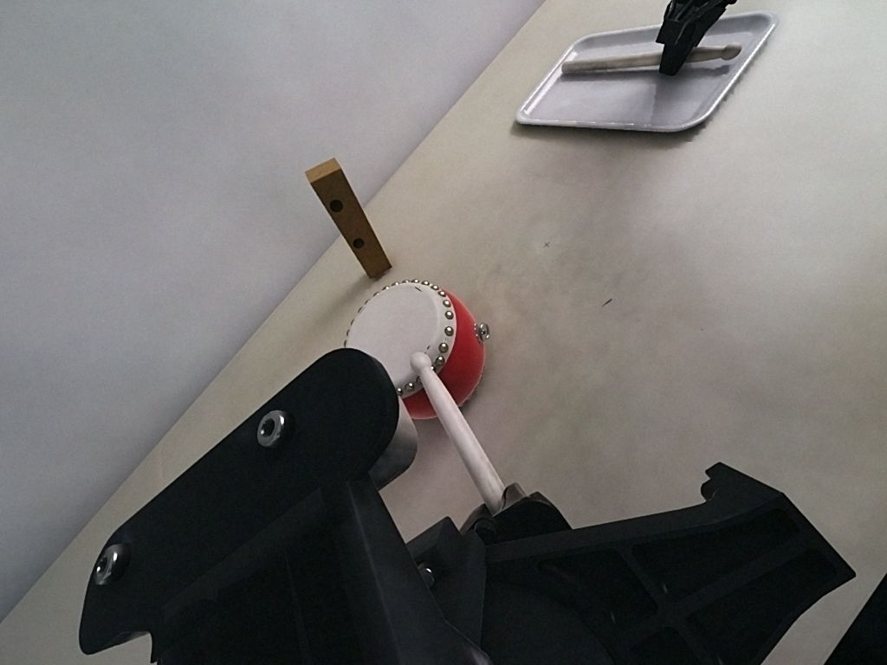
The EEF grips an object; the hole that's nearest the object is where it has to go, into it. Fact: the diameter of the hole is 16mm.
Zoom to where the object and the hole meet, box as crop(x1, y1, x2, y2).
crop(270, 160, 540, 430)
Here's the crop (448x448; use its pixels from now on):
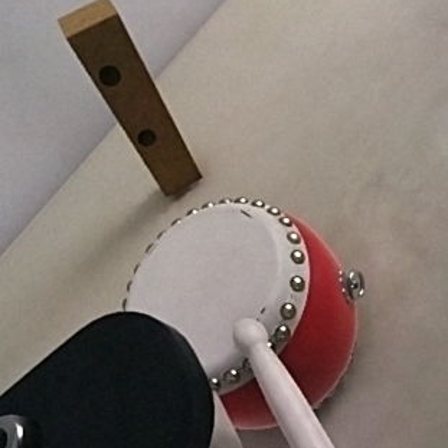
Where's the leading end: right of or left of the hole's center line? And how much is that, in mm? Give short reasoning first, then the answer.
Leading end at (241, 321), hole at (110, 76)
Gap along the axis ≈ 256.1 mm
Pushed straight in, it lands at (110, 75)
Its miss has a component of 0.0 px left
Scale that way ≈ 1.33 px/mm
Offset = 0.0 / 1.33 = 0.0 mm
Answer: 0.0 mm
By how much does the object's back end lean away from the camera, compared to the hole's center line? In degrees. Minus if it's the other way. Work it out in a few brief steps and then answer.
If it were straight, the object would be seen about 56° from end-on
It's seen about 61° from end-on
Its back end leans 61 - 56 = 5° away from the camera, so its leading end points towards the camera
Answer: 5
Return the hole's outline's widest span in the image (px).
22 px
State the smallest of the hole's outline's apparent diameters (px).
21 px
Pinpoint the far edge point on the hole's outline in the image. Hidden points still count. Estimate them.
(115, 85)
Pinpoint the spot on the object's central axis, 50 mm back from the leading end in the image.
(295, 416)
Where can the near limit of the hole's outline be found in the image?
(104, 66)
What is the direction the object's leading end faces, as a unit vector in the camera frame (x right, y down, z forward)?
[-0.48, -0.72, 0.50]
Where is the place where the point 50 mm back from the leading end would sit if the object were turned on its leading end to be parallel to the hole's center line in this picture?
(291, 414)
